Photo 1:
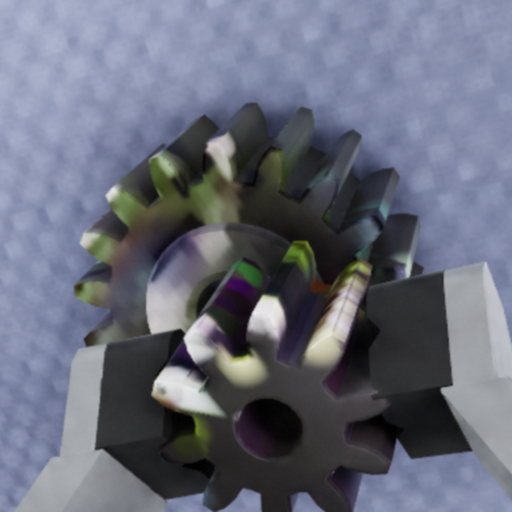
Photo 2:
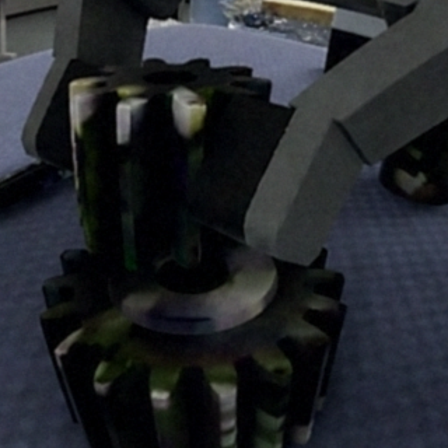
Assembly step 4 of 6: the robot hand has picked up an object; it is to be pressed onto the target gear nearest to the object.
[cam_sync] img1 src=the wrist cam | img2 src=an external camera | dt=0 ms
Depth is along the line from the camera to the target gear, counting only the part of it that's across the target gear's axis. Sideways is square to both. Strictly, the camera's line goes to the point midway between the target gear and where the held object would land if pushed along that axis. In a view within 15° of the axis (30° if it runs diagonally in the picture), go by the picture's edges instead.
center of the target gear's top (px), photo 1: (234, 318)
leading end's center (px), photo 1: (306, 341)
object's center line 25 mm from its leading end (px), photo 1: (268, 429)
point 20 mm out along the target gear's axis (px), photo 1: (197, 381)
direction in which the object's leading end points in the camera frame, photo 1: [0.21, -0.42, 0.88]
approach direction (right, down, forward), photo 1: [0.20, -0.43, 0.88]
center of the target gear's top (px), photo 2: (192, 266)
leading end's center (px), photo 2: (166, 220)
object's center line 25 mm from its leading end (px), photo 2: (170, 76)
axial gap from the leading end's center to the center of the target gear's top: 2.5 mm
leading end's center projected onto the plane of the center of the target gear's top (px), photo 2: (167, 233)
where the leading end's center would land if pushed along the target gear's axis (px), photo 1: (309, 334)
